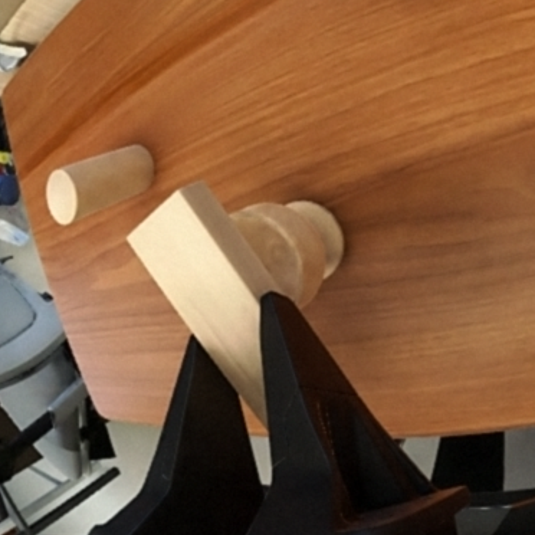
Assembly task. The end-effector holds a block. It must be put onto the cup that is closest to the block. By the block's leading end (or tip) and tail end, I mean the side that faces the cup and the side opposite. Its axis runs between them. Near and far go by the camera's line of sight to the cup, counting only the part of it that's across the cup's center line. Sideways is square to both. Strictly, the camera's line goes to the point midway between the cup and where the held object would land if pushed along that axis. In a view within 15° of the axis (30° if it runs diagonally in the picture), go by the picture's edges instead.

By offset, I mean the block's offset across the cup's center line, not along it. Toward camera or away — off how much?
6.4 mm toward the camera.

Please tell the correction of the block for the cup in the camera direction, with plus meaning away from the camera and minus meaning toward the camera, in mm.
+6.4 mm

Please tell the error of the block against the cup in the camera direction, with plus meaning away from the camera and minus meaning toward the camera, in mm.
-6.4 mm

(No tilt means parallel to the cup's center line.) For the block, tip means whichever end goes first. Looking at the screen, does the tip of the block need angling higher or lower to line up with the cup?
Lower

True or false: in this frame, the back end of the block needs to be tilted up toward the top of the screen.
True

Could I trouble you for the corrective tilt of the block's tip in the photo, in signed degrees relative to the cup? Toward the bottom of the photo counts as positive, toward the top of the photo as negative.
+8.6°

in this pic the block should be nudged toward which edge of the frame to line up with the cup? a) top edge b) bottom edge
a

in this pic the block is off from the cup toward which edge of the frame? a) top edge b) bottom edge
b
